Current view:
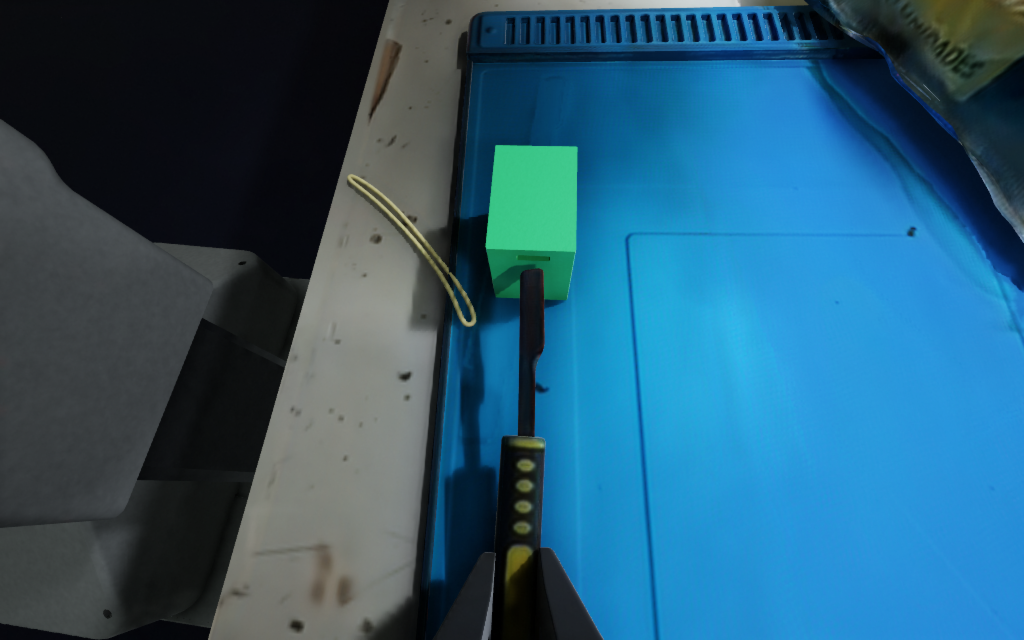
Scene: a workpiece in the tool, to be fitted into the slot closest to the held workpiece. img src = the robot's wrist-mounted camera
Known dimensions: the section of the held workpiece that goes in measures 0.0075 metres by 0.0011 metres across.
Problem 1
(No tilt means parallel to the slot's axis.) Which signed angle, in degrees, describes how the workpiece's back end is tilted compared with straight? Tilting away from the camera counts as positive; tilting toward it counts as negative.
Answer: +8°
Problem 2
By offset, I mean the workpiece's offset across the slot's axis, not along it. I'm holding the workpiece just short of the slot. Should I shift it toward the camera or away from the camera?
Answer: I should shift it toward the camera.
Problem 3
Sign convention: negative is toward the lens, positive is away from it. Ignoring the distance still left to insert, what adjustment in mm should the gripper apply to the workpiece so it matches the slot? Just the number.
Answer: -1.6
